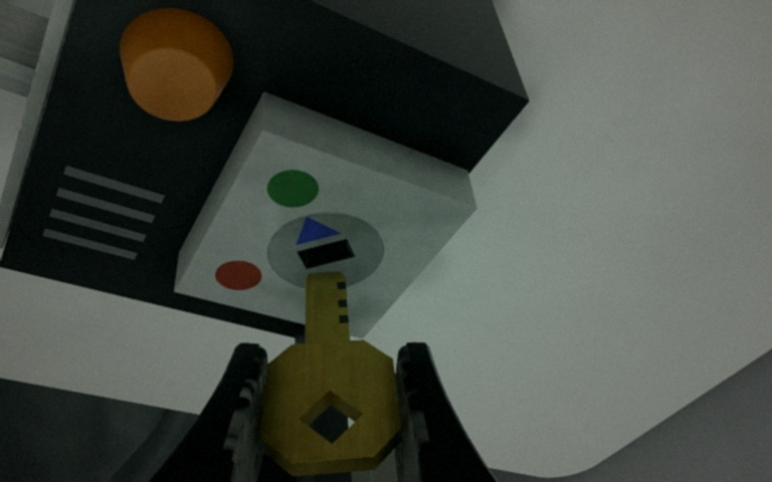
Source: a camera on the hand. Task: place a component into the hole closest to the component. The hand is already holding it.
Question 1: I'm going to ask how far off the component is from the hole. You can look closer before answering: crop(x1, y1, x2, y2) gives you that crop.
crop(200, 180, 440, 420)
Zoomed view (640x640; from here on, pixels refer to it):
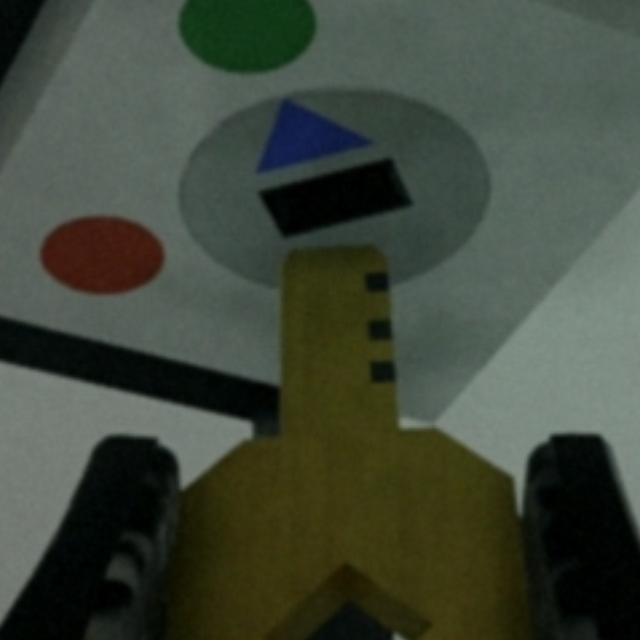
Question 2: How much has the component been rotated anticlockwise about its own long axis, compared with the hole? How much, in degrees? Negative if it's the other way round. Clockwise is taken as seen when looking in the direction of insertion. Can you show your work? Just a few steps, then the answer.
Across its leading end, its midline runs from (285, 255) to (381, 249)
Matched to the hole, that would run from (287, 265) to (379, 240)
So it's rolled about 16° clockwise
Answer: -16
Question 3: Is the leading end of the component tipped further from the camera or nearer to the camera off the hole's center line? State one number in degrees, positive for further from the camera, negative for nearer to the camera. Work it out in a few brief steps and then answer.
If it were straight, the component would be seen about 50° from end-on
It's seen about 44° from end-on
Its rear end leans 50 - 44 = 6° nearer to the camera, so its leading end points further from the camera
Answer: 6
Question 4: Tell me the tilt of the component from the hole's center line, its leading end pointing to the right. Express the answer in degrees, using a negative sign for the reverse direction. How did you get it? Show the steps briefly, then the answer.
Leading end at (333, 252)
30 mm back along its center line: (344, 506)
If it were straight, that would be at (347, 528)
The difference has a component of 2.0 px to the left
At about 12.17 px/mm, that's 2.0 / 12.17 = 0.2 mm
Its rear end leans asin(0.2 / 30) = 0° that way
Answer: 0
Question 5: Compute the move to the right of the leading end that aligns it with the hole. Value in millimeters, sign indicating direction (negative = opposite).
0.5
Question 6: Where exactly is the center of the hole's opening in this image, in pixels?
(336, 198)
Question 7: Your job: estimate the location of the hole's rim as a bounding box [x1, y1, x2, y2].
[266, 163, 405, 232]
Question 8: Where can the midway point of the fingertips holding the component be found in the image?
(350, 548)
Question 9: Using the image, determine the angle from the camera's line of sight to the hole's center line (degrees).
48°
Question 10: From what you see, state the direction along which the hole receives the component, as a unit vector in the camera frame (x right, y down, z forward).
[-0.09, -0.73, 0.67]
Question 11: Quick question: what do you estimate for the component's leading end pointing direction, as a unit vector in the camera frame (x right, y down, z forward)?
[-0.09, -0.66, 0.75]
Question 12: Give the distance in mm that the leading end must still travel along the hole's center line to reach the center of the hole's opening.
7.4 mm
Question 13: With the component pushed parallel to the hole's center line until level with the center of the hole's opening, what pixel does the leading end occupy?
(330, 194)
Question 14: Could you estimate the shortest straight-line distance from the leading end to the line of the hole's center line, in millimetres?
0.9 mm
